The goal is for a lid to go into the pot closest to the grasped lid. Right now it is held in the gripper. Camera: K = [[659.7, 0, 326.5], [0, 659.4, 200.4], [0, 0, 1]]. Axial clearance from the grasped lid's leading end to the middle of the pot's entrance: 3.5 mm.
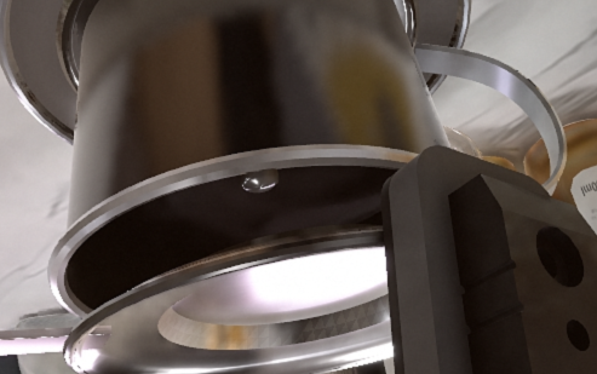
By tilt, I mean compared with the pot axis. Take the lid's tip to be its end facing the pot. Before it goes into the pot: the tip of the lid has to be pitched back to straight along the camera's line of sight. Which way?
Away from the lens

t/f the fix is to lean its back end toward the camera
true

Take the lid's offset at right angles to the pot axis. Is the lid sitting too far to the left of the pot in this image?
No

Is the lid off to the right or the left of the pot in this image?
The right

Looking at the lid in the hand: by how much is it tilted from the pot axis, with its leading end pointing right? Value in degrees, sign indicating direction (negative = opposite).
-1

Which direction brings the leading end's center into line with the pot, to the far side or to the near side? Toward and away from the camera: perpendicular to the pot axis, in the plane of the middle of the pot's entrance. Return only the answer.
far side

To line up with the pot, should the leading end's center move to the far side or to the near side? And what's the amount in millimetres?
far side, 6.7 mm

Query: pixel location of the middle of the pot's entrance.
(279, 274)

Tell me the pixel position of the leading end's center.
(299, 275)

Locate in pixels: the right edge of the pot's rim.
(474, 241)

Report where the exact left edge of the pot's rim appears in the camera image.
(76, 307)

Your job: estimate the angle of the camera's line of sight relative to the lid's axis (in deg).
71 degrees

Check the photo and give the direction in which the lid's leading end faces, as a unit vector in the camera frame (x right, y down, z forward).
[-0.19, -0.89, 0.41]

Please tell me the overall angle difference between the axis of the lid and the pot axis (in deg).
3 degrees
